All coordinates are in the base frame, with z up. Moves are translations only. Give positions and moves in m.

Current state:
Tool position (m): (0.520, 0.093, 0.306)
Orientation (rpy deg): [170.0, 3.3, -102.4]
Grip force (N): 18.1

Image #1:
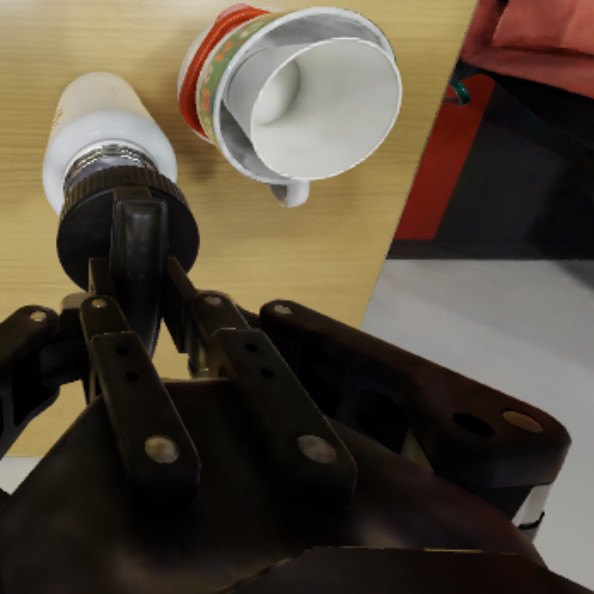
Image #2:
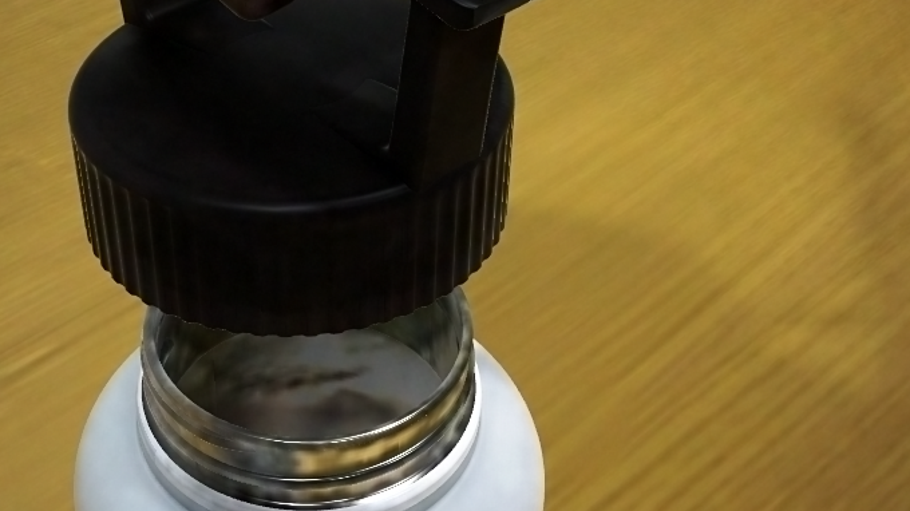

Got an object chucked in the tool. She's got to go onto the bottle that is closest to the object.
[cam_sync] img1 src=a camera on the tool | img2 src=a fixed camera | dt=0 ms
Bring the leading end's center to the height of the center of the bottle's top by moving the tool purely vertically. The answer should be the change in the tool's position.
(0.000, 0.000, -0.029)

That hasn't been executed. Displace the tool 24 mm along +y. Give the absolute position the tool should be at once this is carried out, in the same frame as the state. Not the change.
(0.520, 0.117, 0.306)
